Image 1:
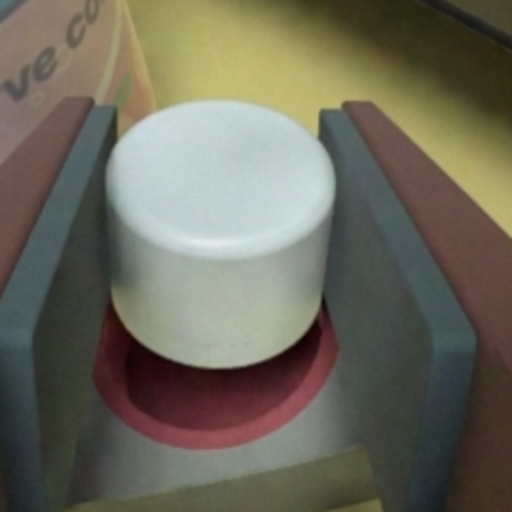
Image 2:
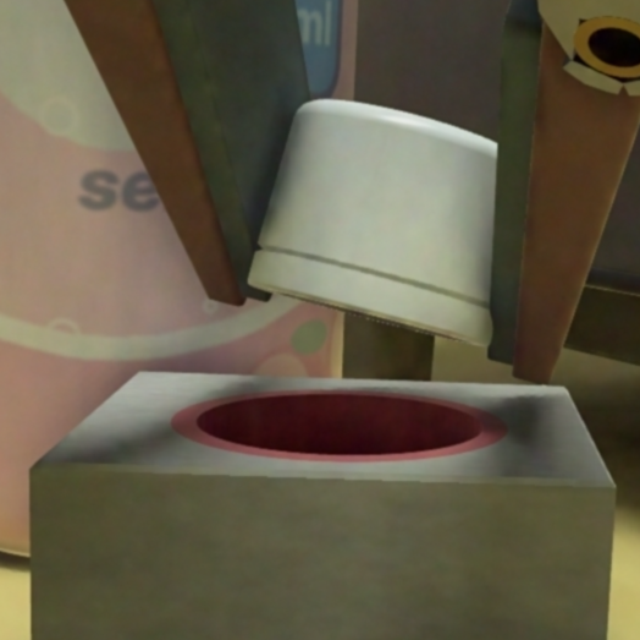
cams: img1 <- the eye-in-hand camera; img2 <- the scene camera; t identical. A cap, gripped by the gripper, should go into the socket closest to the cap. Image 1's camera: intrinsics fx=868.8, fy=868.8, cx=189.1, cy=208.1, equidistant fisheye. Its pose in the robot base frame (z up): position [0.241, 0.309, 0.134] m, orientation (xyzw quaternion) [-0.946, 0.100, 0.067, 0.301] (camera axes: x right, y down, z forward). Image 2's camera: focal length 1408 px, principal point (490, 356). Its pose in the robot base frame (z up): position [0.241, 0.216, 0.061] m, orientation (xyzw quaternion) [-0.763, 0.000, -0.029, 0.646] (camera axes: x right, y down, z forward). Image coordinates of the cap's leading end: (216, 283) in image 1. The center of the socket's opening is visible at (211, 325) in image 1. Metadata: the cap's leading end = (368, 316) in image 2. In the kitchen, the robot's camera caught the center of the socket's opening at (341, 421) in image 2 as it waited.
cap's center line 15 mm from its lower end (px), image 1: (220, 196)
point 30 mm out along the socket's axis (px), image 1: (165, 203)
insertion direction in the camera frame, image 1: [0.19, 0.56, 0.81]
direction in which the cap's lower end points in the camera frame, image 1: [0.00, 0.72, 0.70]
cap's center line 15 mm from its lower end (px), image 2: (404, 179)
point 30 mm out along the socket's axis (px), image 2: (349, 140)
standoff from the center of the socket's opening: 12 mm
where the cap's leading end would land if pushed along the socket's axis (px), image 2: (365, 423)
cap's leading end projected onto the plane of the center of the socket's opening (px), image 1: (230, 324)
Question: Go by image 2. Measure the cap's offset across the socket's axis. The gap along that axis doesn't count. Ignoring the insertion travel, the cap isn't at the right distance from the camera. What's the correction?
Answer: Move it farther from the camera.
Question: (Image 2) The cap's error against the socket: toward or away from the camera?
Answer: Toward
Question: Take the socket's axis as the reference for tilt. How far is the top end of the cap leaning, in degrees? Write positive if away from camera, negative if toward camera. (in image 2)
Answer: +9°
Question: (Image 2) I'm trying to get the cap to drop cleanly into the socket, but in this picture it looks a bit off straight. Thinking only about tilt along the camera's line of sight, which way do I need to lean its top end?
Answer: Toward the camera
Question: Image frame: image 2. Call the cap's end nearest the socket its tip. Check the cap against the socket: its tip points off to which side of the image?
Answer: Left
